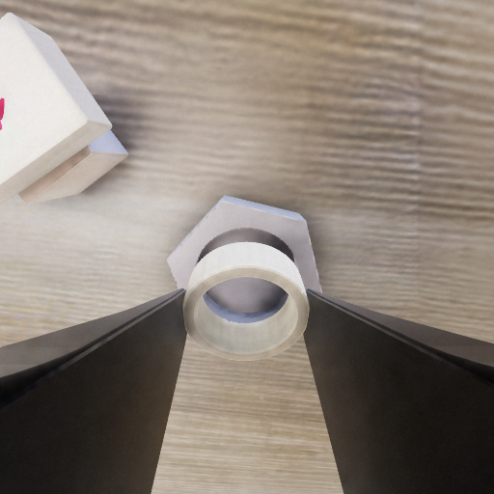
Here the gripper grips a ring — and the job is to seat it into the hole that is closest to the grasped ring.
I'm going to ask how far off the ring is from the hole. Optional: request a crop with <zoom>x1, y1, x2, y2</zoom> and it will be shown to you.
<zoom>130, 170, 350, 390</zoom>
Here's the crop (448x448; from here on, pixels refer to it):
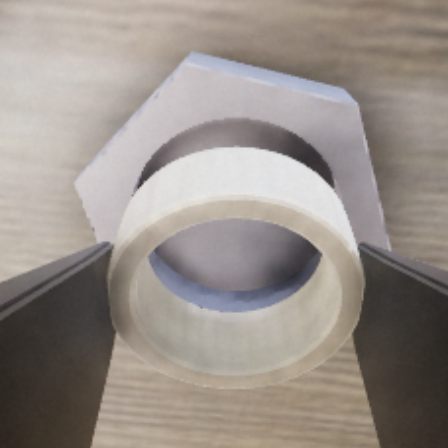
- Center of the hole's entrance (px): (236, 220)
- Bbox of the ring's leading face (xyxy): [120, 146, 349, 329]
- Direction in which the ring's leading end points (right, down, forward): [-0.01, -0.49, 0.87]
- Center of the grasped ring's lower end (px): (234, 246)
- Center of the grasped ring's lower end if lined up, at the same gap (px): (236, 257)

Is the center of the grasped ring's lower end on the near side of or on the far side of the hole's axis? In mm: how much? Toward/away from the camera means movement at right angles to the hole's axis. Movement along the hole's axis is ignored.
Near side, 2.3 mm

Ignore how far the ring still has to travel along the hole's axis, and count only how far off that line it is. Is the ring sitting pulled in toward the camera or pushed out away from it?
Pulled in toward the camera, 2.3 mm.
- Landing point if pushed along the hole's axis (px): (234, 211)
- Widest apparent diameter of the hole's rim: 213 px
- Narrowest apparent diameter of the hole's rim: 193 px
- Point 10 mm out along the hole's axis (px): (236, 242)
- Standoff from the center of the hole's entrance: 16.4 mm

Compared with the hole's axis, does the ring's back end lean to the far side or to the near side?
Far side

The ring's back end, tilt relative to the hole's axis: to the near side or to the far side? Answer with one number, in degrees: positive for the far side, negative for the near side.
11
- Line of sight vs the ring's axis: 38°
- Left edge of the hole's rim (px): (130, 221)
